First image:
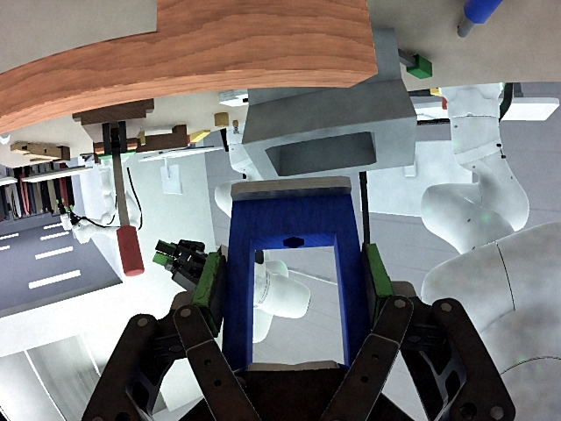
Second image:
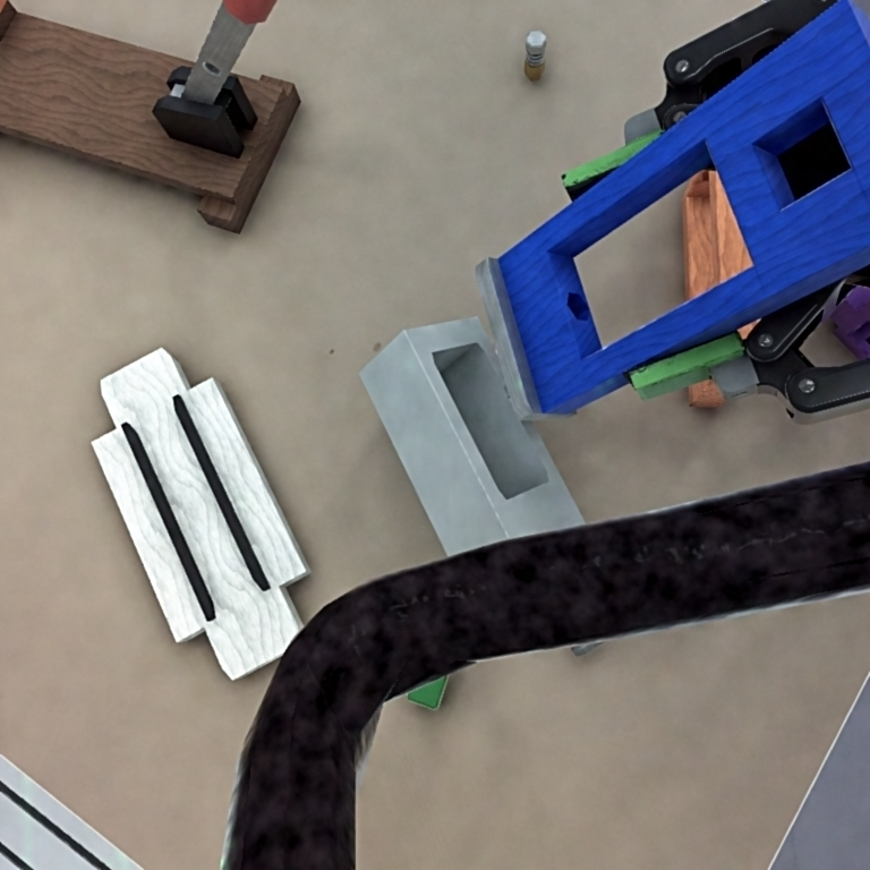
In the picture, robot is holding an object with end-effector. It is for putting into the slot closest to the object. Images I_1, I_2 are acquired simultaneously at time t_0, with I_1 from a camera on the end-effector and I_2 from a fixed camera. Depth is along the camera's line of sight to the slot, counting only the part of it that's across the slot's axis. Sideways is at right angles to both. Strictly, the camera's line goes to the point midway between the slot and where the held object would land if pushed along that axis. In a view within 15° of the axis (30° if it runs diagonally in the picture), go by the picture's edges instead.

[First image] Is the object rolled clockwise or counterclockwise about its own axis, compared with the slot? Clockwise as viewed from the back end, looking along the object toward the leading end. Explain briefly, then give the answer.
Across its leading end, its midline runs from [236, 197] to [347, 191]
Matched to the slot, that would run from [239, 204] to [347, 183]
So it's rolled about 13° clockwise
Answer: clockwise
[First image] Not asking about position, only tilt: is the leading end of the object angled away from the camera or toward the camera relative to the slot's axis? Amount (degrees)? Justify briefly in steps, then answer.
If it were straight, the object would be seen about 56° from end-on
It's seen about 53° from end-on
Its back end leans 56 - 53 = 3° toward the camera, so its leading end points away from the camera
Answer: 3 degrees away
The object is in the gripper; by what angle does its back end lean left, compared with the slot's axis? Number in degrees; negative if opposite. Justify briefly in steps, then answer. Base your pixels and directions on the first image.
Leading end at [291, 194]
50 mm back along its center line: [294, 272]
If it were straight, that would be at [288, 274]
The difference has a component of 6.4 px right
At about 1.93 px/mm, that's 6.4 / 1.93 = 3.3 mm
Its back end leans asin(3.3 / 50) = 4° that way, so its leading end points left
Answer: -4
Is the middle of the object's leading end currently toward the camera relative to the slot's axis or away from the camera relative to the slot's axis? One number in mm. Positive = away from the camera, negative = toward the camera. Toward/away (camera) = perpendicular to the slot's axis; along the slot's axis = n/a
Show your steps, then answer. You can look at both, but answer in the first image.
The first image: leading end at [291, 194], slot at [322, 155]
The second image: leading end at [518, 343], slot at [491, 417]
Let g be the gap along the axis, d the offset away from the first image's camera, and s the offset to the right in the first image
s ≈ -19.6 mm
In the first image it looks 22.3 mm out along the axis: 0.75 g + 0.66 d + 0.04 s = 22.3
In the second image it looks 26.6 mm out along the axis: 0.74 g - 0.61 d - 0.28 s = 26.6
Solving: g = 29.6 mm, d = 1.3 mm
Answer: 1.3
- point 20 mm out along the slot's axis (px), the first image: [323, 180]
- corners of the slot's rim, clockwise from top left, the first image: [263, 148], [374, 130], [376, 163], [279, 177]
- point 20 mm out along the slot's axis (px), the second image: [520, 397]
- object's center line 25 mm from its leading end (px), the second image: [563, 315]
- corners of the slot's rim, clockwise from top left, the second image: [429, 352], [479, 341], [551, 480], [504, 501]
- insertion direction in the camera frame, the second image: [-0.56, 0.41, 0.72]
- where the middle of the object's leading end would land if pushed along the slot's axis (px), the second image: [475, 377]
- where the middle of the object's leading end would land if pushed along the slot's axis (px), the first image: [292, 157]
